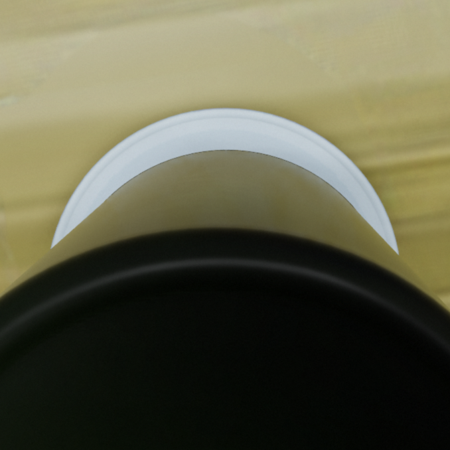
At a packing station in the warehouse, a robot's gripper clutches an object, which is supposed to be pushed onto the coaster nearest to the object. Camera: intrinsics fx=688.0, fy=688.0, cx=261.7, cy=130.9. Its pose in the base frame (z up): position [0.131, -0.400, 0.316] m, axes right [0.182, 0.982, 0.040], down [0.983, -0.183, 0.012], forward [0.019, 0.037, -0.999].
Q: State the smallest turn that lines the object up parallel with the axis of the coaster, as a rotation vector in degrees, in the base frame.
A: [-1, -3, 0]

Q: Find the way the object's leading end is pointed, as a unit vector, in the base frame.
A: [-0.05, 0.01, -1.00]

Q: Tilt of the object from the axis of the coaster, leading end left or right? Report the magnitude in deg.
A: 0 deg

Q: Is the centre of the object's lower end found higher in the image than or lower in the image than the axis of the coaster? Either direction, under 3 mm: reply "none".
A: none

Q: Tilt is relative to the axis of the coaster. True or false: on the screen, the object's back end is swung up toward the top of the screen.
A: False

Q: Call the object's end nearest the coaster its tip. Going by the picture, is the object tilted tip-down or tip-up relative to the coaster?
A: tip-up

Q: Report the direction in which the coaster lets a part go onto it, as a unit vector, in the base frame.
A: [0.00, 0.00, -1.00]
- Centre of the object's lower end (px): (227, 315)
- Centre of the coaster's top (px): (225, 286)
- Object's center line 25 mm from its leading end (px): (225, 354)
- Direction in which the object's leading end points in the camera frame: [-0.04, -0.06, 1.00]
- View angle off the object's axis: 19 deg
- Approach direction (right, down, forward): [-0.04, -0.01, 1.00]

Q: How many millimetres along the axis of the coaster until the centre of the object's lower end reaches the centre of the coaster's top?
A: Can't tell exactly from nearly end-on: probably 6 to 27 mm. A look from the side would help.
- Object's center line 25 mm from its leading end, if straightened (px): (225, 348)
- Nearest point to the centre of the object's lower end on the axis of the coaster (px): (224, 307)
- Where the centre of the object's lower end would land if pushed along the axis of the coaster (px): (227, 292)
